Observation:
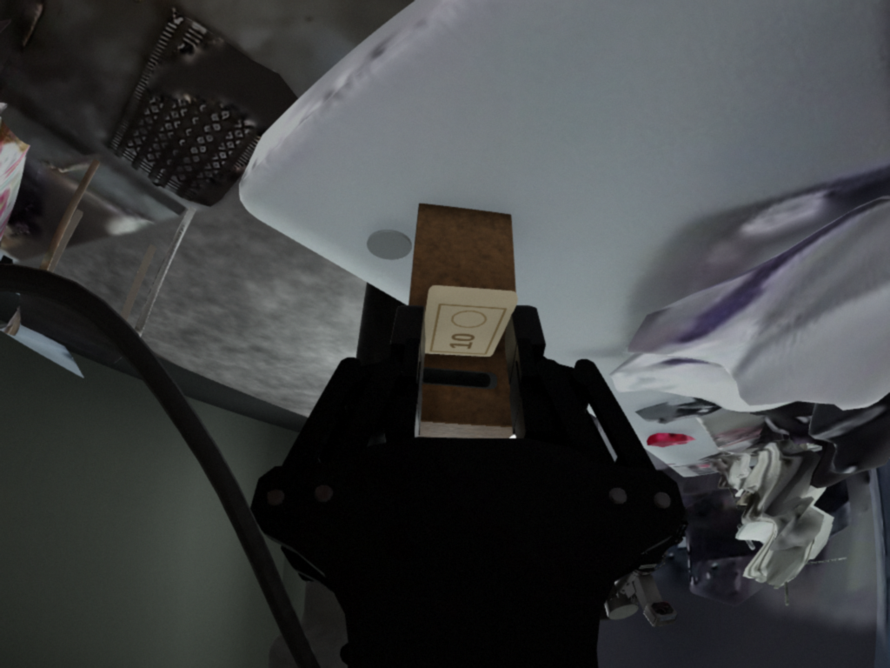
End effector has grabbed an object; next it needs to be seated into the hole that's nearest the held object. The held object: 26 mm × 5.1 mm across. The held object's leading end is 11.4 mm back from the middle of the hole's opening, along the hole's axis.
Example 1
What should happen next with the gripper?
Shift the object 3 mm right and 5 mm to the near side. Then slide it straight in.
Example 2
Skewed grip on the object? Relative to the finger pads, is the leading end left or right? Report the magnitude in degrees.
Left, 6.9°
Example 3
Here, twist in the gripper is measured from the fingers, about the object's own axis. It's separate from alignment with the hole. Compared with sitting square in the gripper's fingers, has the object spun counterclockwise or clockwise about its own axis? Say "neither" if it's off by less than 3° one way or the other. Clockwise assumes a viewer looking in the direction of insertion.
neither
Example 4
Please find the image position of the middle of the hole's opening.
(455, 378)
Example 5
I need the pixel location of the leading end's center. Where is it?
(456, 350)
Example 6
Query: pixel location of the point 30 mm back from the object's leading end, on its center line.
(470, 307)
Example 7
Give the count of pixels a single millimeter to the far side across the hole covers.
2.5
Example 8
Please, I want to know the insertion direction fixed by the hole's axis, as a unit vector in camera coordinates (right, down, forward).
[-0.13, 0.45, 0.89]
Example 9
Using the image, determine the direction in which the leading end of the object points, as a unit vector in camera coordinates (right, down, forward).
[-0.11, 0.46, 0.88]
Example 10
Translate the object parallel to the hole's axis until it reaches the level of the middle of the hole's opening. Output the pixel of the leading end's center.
(452, 363)
